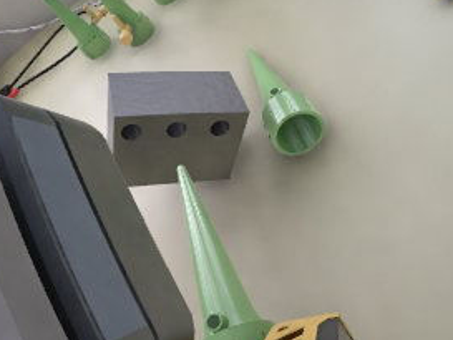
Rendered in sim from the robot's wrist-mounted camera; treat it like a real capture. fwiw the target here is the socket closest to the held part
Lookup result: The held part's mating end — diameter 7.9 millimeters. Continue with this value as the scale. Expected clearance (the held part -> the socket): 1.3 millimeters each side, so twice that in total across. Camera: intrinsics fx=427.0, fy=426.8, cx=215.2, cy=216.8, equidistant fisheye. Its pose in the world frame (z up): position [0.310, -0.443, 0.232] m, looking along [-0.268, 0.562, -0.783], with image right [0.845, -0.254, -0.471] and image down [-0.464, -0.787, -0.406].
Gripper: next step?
Shift the held part 3.1 mm right and 1.6 mm away from the camera. Then push it straight in.

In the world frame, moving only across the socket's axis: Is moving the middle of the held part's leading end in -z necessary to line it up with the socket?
yes

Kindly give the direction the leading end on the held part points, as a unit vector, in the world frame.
[-0.02, 1.00, 0.02]

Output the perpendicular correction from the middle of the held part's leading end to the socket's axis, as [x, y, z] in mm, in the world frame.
[2.3, 0.0, -2.6]

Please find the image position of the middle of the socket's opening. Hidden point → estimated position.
[176, 129]

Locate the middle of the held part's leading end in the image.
[180, 166]

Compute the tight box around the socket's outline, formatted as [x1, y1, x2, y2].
[166, 121, 186, 137]

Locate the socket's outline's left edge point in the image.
[166, 132]

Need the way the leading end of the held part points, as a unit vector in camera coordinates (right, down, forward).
[-0.28, -0.79, 0.55]

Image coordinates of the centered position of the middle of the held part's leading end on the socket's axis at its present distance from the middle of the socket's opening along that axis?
[187, 166]

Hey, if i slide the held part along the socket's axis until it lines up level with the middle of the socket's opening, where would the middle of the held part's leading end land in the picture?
[169, 129]
